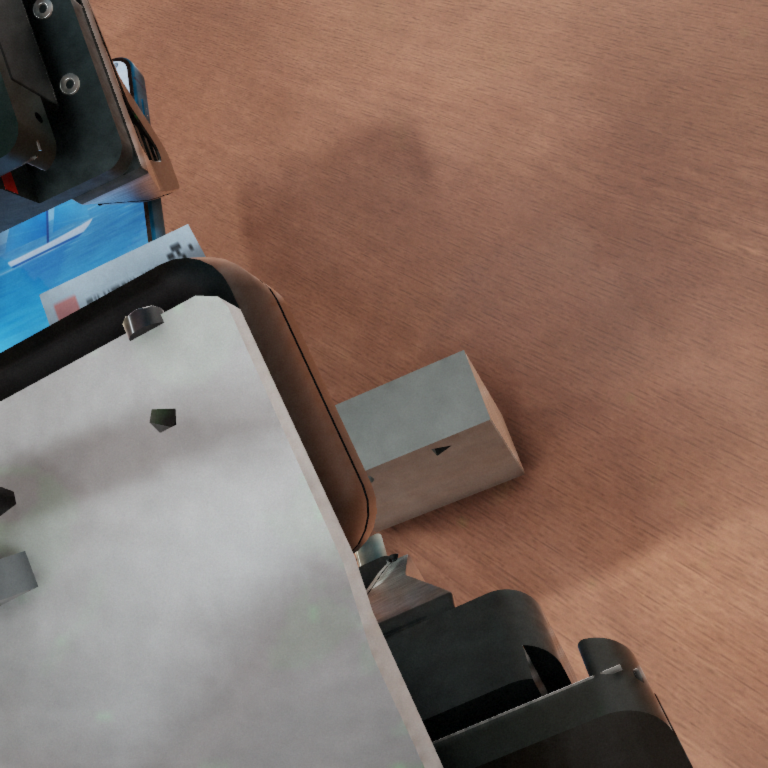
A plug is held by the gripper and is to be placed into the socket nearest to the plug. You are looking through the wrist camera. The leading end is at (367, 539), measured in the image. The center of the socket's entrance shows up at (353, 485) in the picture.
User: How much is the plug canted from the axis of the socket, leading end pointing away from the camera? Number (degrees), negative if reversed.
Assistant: 13

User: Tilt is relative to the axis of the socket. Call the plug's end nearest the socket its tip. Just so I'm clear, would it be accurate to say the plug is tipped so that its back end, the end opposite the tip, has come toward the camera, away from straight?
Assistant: Yes

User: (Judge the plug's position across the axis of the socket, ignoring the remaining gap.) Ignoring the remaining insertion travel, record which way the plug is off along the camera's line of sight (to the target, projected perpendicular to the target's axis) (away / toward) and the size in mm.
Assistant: Away, 2.3 mm

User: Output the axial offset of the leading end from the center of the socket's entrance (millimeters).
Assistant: 15.4

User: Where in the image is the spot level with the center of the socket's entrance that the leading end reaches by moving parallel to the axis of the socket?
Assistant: (353, 488)

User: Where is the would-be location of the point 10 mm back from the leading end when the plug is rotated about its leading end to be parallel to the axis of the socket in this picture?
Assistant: (376, 575)
